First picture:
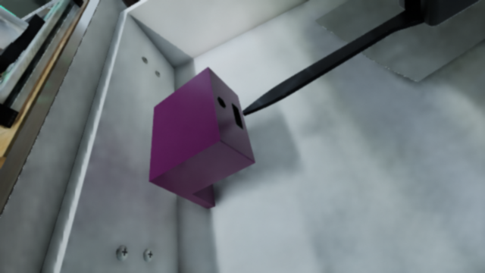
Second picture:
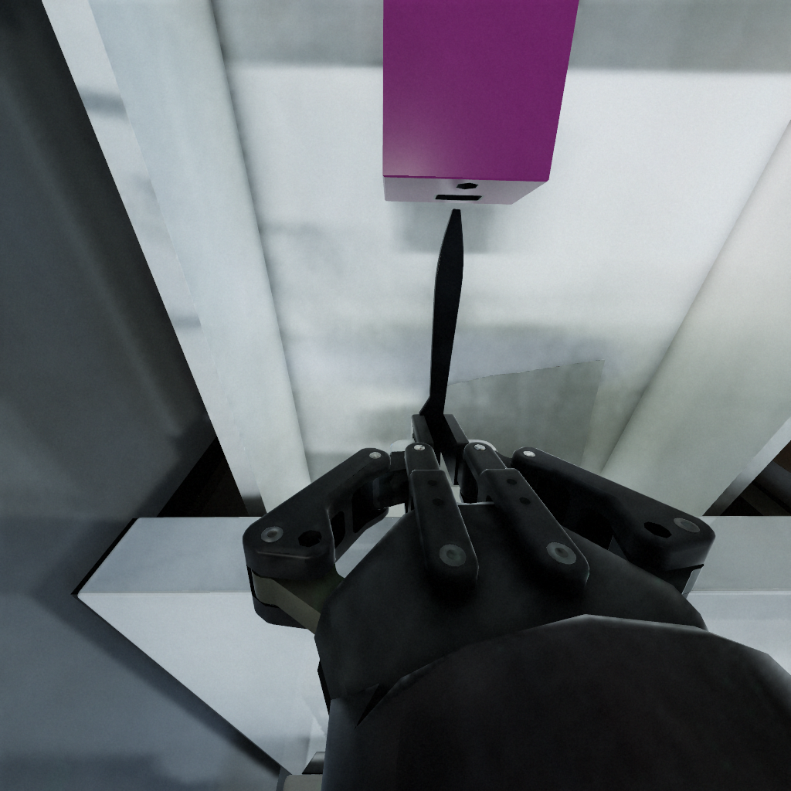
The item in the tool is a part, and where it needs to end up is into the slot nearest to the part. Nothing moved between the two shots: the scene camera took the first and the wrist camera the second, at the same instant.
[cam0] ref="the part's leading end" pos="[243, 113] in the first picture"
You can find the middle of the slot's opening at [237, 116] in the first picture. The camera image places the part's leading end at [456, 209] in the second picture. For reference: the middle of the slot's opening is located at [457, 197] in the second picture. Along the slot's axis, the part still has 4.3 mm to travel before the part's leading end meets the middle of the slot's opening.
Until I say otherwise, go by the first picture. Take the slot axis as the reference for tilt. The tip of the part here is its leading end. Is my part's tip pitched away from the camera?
Yes.
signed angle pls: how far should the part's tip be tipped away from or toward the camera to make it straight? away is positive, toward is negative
-2°
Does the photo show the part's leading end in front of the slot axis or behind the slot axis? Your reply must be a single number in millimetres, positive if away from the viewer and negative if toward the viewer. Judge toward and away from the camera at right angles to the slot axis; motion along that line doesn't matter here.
0.1
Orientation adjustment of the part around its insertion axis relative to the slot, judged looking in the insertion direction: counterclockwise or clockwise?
counterclockwise
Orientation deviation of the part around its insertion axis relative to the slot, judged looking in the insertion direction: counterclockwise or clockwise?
clockwise
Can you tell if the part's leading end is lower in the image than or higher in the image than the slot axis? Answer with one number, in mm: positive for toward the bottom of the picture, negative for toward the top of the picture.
0.6
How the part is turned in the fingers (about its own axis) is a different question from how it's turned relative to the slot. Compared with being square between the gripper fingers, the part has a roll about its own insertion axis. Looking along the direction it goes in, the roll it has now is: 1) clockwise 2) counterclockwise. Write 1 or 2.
1
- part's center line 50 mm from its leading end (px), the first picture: [315, 70]
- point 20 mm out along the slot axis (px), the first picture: [263, 100]
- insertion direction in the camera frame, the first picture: [-0.82, 0.46, 0.35]
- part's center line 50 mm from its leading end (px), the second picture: [445, 324]
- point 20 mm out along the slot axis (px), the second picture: [453, 248]
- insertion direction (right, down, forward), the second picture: [0.02, -0.94, -0.35]
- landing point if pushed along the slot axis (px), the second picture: [456, 198]
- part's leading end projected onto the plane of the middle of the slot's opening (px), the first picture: [238, 116]
